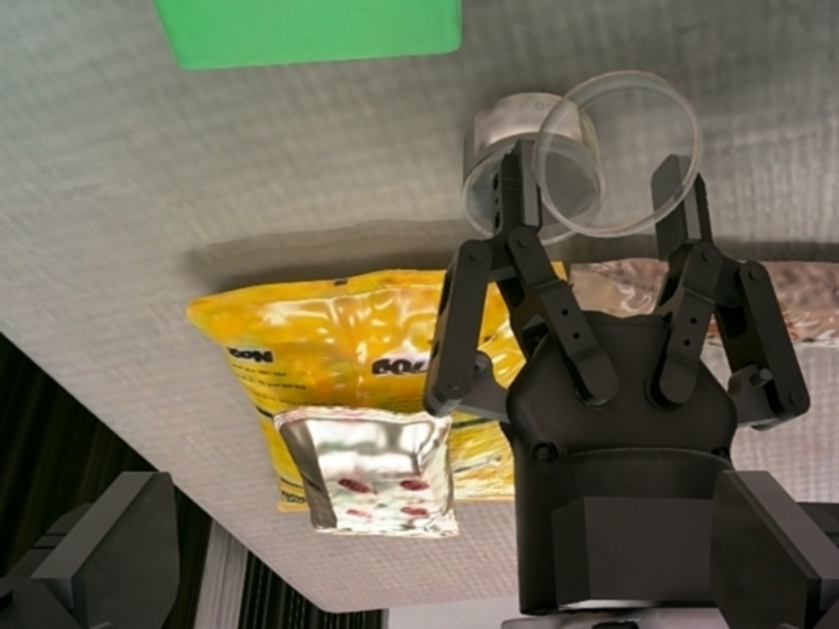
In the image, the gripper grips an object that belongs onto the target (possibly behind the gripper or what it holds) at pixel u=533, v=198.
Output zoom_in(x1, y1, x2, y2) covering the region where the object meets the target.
zoom_in(319, 0, 839, 520)
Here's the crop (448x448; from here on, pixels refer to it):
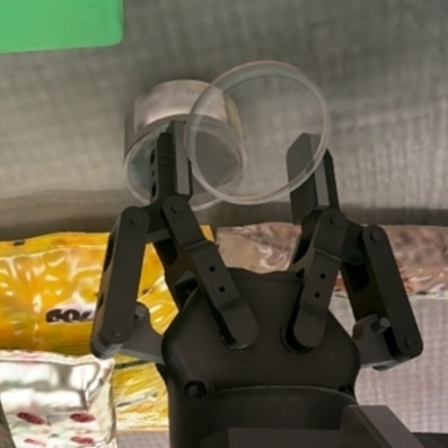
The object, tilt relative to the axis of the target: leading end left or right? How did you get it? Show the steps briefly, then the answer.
Leading end at (255,133)
10 mm back along its center line: (262,141)
If it were straight, that would be at (257,149)
The difference has a component of 5.1 px right
At about 2.44 px/mm, that's 5.1 / 2.44 = 2.1 mm
Its rear end leans asin(2.1 / 10) = 12° that way, so its leading end points left
Answer: Left
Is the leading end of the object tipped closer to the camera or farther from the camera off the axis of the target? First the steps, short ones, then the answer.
Leading end at (255,133)
10 mm back along its center line: (262,141)
If it were straight, that would be at (257,149)
The difference has a component of 5.5 px closer to the camera
At about 1.72 px/mm, that's 5.5 / 1.72 = 3.2 mm
Its rear end leans asin(3.2 / 10) = 19° that way, so its leading end points farther from the camera
Answer: Farther
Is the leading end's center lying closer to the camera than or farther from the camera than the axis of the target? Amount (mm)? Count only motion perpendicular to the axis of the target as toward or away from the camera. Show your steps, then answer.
Leading end at (255,133), target at (184,170)
Gap along the axis ≈ 12.1 mm
Pushed straight on, it lands at (252,114)
Its miss has a component of 46.0 px closer to the camera
Scale that way ≈ 1.6 px/mm
Offset = 46.0 / 1.6 = 28.8 mm
Answer: 28.8 mm closer
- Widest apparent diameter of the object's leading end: 152 px
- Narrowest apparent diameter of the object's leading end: 129 px
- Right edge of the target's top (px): (248,161)
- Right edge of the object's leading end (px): (326,115)
